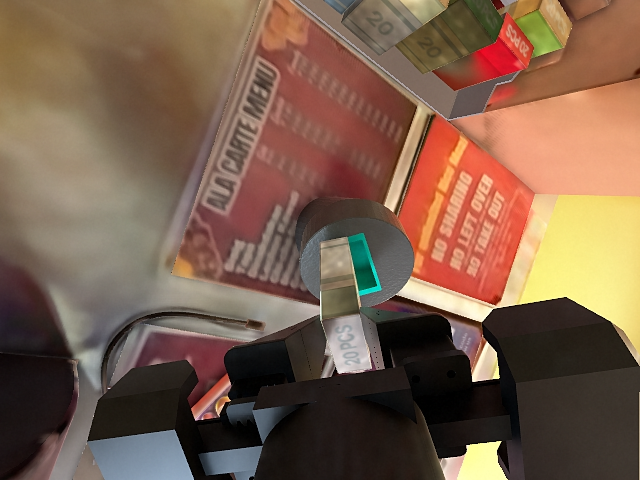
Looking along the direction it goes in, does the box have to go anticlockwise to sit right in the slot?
Yes
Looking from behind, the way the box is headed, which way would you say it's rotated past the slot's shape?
Clockwise.
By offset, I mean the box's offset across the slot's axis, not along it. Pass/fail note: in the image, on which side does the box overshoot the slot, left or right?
Left
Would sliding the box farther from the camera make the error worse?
No
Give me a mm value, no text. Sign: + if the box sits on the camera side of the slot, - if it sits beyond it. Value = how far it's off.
14.1
